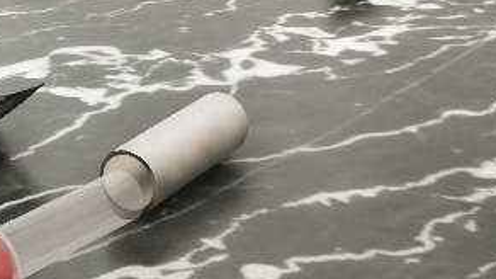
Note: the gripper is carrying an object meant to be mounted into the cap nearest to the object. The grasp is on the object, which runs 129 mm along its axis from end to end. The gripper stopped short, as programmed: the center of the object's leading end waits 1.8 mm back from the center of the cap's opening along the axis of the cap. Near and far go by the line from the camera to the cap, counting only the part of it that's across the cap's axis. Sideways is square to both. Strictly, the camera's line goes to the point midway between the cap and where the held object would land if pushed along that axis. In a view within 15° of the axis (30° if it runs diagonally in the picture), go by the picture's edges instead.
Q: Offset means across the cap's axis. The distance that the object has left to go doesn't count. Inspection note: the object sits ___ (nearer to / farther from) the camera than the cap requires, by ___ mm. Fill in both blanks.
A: Farther from, 1.2 mm

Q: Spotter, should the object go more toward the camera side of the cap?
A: Yes

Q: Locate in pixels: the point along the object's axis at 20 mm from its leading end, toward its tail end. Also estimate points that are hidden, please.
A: (55,230)

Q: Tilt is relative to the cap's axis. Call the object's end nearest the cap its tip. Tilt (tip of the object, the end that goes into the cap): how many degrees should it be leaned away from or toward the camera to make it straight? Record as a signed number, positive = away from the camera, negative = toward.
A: 6°

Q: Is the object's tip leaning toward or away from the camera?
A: It's leaning toward the camera.

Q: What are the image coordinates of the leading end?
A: (123,195)

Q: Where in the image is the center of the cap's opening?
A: (128,182)

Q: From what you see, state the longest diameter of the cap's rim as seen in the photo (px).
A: 59

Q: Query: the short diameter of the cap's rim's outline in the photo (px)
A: 45

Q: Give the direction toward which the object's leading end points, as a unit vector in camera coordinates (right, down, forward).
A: [0.67, -0.38, 0.64]

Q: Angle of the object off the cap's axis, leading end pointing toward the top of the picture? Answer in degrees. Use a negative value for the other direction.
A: -5

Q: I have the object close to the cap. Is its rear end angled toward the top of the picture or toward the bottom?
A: Top

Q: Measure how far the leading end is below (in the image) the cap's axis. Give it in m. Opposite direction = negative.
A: +0.0017

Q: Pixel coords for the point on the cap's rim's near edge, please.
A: (147,169)

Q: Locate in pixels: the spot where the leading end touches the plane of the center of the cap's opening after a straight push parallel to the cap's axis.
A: (128,192)

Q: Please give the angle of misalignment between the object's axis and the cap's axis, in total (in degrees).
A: 7
